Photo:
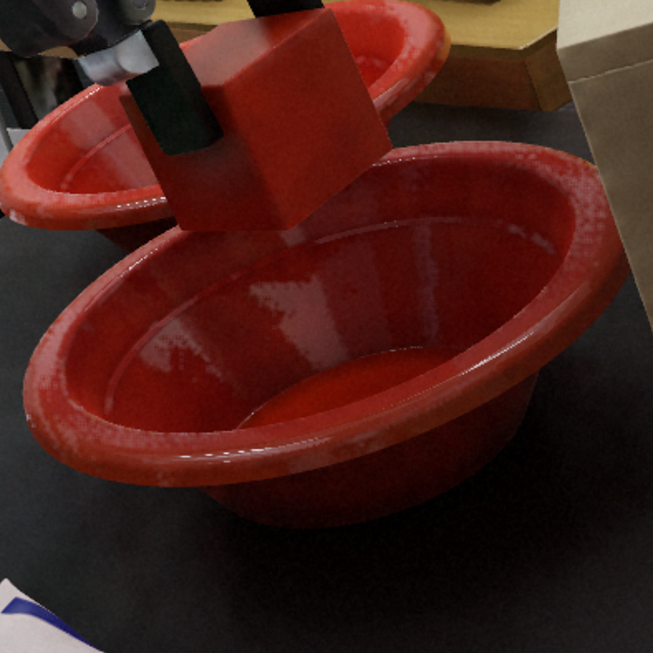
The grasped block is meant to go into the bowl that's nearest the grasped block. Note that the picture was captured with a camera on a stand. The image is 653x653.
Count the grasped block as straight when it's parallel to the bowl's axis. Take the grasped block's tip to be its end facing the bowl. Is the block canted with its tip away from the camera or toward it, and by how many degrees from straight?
Tip toward the camera, 3°
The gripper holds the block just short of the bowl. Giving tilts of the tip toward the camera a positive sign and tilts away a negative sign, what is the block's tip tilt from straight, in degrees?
+3°
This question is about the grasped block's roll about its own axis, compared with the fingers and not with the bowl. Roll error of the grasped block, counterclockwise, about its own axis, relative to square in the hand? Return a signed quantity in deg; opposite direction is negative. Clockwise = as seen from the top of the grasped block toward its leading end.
-1
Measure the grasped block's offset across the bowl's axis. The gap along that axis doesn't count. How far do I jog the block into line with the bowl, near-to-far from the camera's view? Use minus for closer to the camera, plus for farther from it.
-18.8 mm
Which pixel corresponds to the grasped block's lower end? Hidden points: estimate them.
(285, 191)
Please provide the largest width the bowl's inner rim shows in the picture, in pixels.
531 px
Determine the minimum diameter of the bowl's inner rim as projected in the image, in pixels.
223 px
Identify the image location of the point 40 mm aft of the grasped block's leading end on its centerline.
(230, 69)
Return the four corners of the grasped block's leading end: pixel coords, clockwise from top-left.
(180, 232), (282, 154), (395, 148), (289, 232)
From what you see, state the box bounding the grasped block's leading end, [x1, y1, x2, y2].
[180, 148, 395, 232]
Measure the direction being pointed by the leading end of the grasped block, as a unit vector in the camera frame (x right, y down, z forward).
[0.45, 0.86, 0.24]
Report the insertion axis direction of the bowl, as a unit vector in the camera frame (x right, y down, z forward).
[0.41, 0.86, 0.30]
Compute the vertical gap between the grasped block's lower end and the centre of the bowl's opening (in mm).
21.9 mm
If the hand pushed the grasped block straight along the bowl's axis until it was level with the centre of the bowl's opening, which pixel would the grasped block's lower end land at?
(311, 256)
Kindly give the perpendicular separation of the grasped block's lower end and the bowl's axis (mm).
19.2 mm
